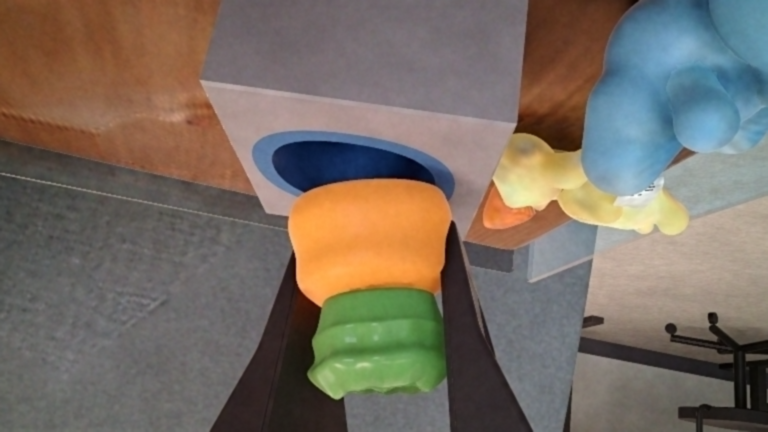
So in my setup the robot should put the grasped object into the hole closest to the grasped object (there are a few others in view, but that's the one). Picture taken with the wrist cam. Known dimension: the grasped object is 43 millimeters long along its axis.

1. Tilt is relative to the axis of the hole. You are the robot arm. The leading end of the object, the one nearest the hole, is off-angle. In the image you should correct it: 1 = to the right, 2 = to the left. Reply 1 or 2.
1
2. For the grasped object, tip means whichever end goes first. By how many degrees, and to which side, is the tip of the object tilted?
12° to the left
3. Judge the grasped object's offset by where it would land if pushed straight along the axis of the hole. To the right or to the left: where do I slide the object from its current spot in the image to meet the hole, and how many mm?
To the left, 4.6 mm
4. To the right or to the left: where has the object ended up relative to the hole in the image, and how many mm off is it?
To the right, 4.6 mm
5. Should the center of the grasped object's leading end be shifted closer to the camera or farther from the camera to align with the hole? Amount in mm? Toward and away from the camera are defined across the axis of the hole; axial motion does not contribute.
Closer, 0.2 mm
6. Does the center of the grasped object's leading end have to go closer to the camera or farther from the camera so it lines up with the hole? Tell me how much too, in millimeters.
Closer, 0.2 mm
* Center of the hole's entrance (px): (354, 178)
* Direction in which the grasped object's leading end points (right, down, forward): [-0.06, -0.95, 0.31]
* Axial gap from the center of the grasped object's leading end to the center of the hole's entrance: 6.0 mm
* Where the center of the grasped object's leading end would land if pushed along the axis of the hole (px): (373, 182)
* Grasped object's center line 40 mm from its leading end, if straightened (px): (341, 379)
